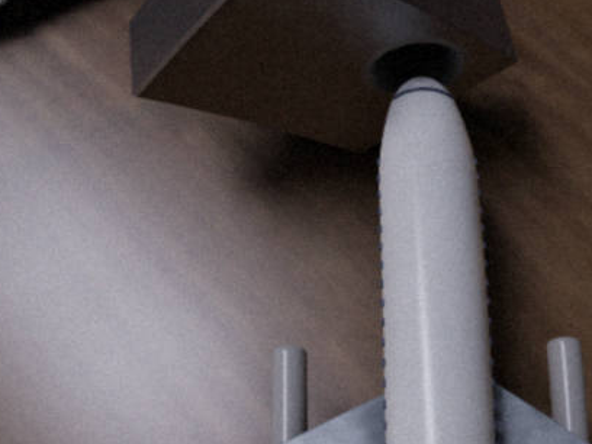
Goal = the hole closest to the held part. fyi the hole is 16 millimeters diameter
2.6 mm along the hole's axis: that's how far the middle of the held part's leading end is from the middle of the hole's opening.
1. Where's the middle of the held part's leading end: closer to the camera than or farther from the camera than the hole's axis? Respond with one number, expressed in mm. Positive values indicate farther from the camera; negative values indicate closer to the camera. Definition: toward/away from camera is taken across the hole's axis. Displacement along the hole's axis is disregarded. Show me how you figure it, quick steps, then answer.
Leading end at (420, 81), hole at (417, 69)
Gap along the axis ≈ 2.6 mm
Pushed straight in, it lands at (418, 69)
Its miss has a component of 0.4 px farther from the camera
Scale that way ≈ 3.13 px/mm
Offset = 0.4 / 3.13 = 0.1 mm
Answer: 0.1
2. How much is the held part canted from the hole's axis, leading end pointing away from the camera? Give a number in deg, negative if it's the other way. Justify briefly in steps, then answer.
If it were straight, the held part would be seen about 56° from end-on
It's seen about 50° from end-on
Its rear end leans 56 - 50 = 6° closer to the camera, so its leading end points farther from the camera
Answer: 6
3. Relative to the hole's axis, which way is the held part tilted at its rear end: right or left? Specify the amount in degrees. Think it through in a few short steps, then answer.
Leading end at (420, 81)
50 mm back along its center line: (440, 344)
If it were straight, that would be at (472, 350)
The difference has a component of 30.5 px left
At about 6.64 px/mm, that's 30.5 / 6.64 = 4.6 mm
Its rear end leans asin(4.6 / 50) = 5° that way, so its leading end points right
Answer: Left, 5°
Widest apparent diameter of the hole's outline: 93 px
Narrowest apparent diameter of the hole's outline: 50 px
